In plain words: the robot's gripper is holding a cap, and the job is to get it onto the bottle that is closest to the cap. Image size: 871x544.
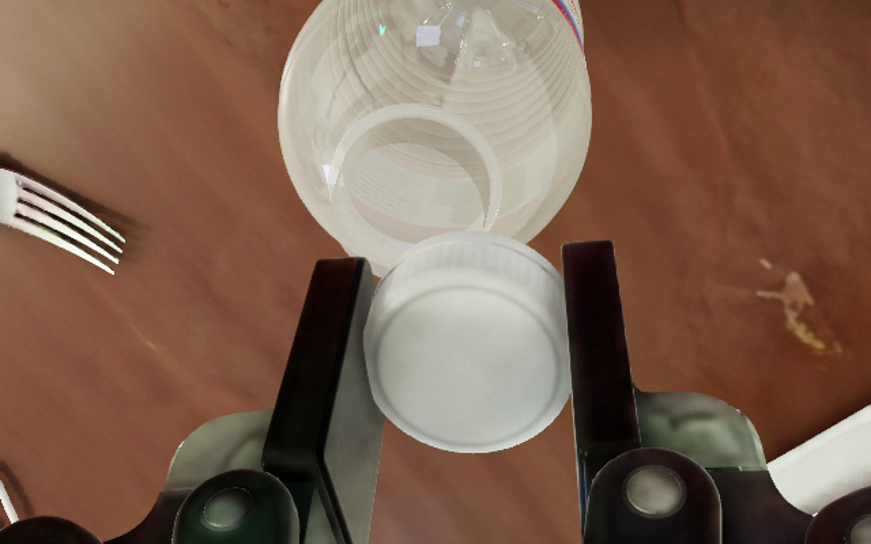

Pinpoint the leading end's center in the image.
(472, 325)

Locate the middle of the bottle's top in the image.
(407, 216)

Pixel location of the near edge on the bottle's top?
(419, 143)

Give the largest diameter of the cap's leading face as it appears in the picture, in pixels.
208 px

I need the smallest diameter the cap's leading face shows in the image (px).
181 px

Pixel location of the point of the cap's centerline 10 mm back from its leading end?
(467, 362)

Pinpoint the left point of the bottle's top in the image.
(330, 201)

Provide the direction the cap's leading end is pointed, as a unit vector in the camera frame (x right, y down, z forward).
[0.11, -0.43, 0.90]

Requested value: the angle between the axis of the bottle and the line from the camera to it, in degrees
26 deg

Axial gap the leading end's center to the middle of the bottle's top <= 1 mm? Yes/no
No

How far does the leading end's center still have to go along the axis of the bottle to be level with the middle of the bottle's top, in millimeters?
24 mm

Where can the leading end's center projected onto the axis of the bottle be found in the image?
(386, 287)

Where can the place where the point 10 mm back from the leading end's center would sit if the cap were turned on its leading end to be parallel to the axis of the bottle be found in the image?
(468, 364)

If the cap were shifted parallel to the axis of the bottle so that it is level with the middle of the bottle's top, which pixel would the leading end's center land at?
(481, 248)

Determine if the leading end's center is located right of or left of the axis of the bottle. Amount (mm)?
Right, 13 mm

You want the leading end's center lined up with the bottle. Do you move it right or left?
Left

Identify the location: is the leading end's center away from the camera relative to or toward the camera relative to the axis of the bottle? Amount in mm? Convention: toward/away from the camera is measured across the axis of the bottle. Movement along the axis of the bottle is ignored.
Away, 3 mm

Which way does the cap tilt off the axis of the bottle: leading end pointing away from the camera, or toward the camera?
Away

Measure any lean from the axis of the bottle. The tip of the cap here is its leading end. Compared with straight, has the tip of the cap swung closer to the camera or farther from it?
farther
